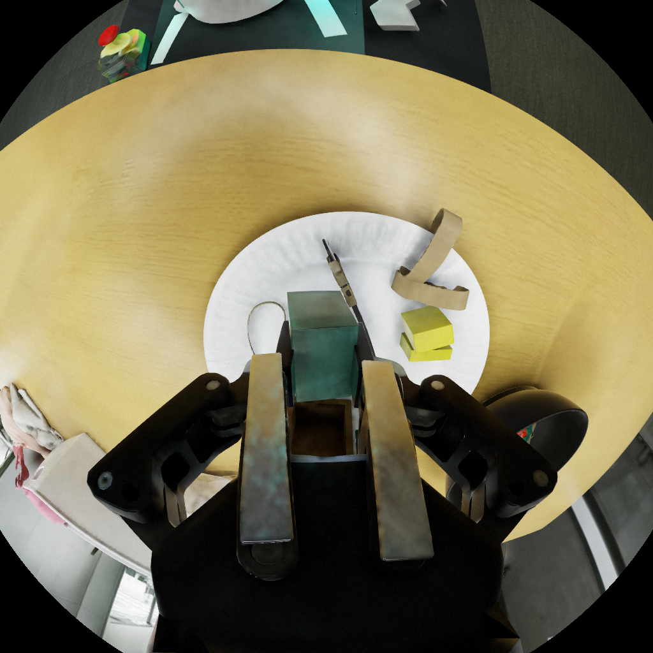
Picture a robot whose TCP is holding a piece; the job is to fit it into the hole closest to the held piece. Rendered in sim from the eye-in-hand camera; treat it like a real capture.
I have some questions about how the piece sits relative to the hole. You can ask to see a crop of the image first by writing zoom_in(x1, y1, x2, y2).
zoom_in(200, 230, 470, 500)
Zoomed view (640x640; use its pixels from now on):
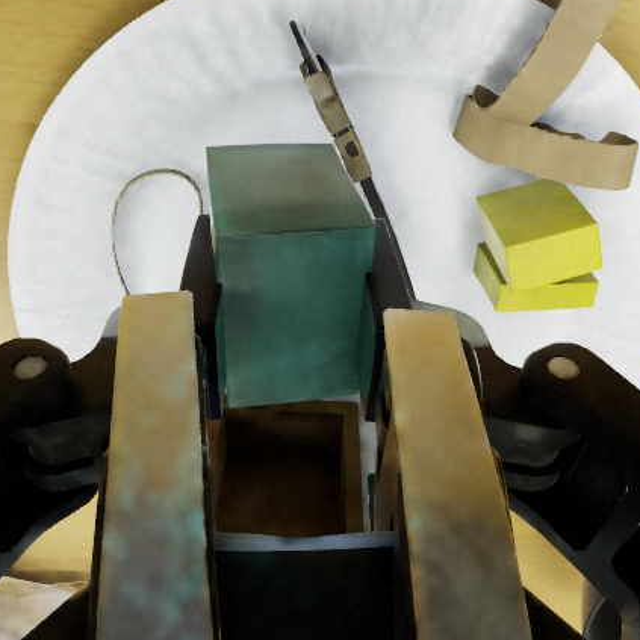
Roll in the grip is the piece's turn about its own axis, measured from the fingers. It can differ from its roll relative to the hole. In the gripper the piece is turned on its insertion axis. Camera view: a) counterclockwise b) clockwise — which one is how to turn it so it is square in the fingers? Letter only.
b
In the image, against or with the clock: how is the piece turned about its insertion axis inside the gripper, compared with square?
against the clock
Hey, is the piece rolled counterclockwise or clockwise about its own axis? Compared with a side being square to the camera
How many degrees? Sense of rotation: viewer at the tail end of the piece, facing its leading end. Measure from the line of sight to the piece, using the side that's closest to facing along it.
counterclockwise, 8 degrees
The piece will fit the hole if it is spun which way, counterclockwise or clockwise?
clockwise
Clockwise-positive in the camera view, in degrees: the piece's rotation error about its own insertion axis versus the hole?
-12°
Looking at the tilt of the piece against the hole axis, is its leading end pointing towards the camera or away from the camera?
away
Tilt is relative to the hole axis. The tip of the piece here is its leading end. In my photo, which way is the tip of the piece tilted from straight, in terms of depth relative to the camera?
Away from the camera
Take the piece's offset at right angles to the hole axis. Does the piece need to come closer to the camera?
Yes.
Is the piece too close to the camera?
No.
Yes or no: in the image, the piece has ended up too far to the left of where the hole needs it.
No
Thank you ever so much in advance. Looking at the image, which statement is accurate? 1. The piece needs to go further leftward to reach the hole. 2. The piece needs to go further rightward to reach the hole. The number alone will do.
1
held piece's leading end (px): (281, 346)
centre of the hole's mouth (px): (277, 471)
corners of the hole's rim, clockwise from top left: (223, 407), (344, 413), (346, 547), (197, 538)
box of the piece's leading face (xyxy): [215, 293, 360, 411]
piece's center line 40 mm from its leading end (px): (282, 181)
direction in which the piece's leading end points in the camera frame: [-0.02, 0.87, 0.49]
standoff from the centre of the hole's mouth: 16 mm
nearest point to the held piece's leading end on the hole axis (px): (277, 415)
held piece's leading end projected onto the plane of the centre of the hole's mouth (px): (281, 401)
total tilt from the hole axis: 3 degrees
